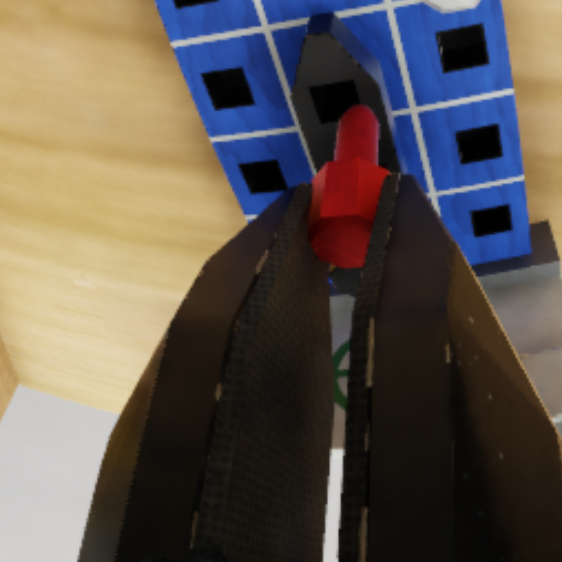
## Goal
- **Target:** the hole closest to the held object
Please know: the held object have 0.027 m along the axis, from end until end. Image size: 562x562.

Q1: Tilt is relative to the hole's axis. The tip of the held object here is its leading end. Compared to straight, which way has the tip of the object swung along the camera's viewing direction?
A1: Toward the camera
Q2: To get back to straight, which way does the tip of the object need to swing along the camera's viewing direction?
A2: Away from the camera
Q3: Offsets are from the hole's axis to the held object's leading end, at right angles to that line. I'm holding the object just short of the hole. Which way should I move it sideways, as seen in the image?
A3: Left.
